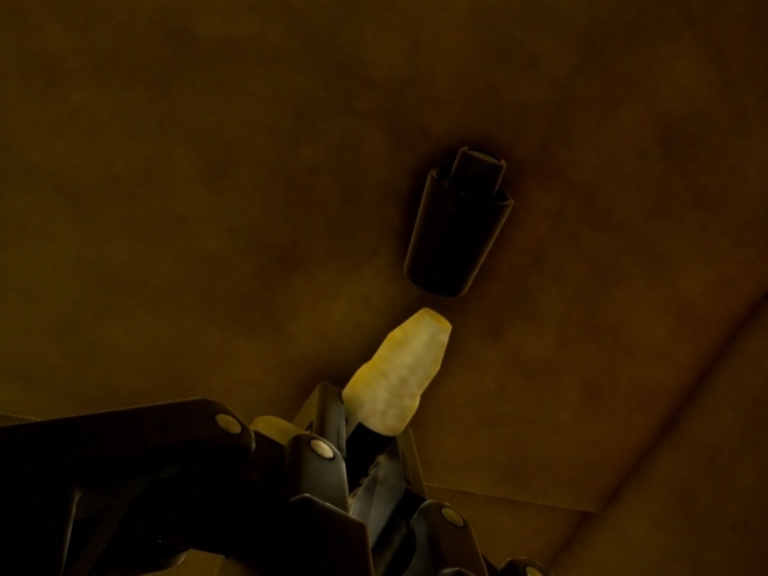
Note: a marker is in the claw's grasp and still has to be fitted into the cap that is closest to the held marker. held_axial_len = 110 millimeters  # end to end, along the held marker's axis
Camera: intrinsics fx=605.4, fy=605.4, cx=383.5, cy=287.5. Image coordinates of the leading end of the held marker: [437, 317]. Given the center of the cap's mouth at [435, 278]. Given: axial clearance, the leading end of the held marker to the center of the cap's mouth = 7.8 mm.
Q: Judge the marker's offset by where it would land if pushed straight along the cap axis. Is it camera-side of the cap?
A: Yes.

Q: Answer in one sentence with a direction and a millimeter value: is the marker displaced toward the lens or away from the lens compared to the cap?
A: It is displaced 3 mm toward the lens.

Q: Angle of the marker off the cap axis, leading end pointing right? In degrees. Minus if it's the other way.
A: 12

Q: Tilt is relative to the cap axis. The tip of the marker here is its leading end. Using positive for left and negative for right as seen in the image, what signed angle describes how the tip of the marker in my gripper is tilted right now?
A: -12°

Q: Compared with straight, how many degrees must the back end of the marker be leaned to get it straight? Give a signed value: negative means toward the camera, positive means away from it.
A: +13°

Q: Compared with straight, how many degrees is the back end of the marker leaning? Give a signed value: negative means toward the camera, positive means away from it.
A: -13°
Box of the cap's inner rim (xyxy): [404, 262, 465, 296]
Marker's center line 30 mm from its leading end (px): [369, 415]
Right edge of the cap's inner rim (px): [465, 290]
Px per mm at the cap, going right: 4.3
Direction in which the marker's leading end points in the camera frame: [0.53, -0.81, -0.25]
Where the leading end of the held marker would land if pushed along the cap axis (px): [449, 289]
